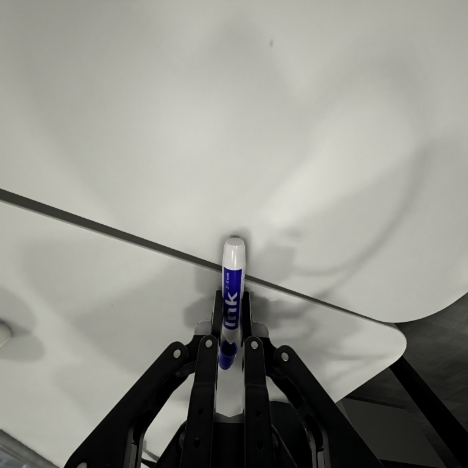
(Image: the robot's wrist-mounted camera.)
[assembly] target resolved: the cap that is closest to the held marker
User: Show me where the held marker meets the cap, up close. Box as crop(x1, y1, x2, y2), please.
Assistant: crop(170, 290, 270, 390)
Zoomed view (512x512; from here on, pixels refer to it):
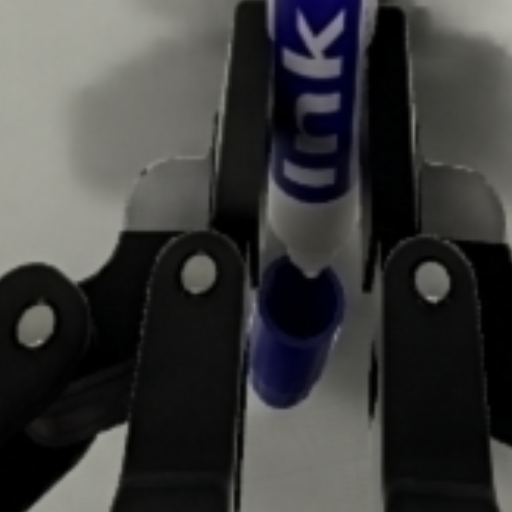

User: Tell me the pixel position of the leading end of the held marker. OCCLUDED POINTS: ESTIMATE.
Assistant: (311, 267)

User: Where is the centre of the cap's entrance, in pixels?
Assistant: (301, 298)

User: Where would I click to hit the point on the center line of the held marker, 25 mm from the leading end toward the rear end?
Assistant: (314, 184)

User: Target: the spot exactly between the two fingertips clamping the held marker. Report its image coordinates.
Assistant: (320, 36)

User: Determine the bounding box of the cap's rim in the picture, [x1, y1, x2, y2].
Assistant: [265, 260, 336, 338]

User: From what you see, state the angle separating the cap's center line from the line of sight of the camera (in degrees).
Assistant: 31

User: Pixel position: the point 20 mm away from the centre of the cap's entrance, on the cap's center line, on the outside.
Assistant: (318, 236)

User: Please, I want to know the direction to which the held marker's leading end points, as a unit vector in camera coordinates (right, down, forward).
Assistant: [-0.04, 0.90, 0.42]

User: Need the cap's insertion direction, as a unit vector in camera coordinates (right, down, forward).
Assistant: [-0.18, 0.89, 0.41]

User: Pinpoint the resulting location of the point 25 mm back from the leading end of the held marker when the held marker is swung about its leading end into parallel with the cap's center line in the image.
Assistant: (334, 185)

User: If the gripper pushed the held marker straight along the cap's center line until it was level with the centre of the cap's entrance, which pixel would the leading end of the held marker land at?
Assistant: (302, 298)

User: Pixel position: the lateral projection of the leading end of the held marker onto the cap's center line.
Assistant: (309, 266)

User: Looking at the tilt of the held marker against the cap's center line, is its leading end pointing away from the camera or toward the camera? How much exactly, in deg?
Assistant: 3° away

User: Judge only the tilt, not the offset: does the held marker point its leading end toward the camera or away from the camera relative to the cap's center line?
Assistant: Away

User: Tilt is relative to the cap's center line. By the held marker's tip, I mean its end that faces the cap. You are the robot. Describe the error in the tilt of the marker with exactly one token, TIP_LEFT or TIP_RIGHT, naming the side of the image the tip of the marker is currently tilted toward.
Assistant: TIP_RIGHT

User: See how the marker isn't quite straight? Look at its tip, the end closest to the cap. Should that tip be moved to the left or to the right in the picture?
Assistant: Left

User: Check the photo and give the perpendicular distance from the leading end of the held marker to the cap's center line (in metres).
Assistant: 0.0003
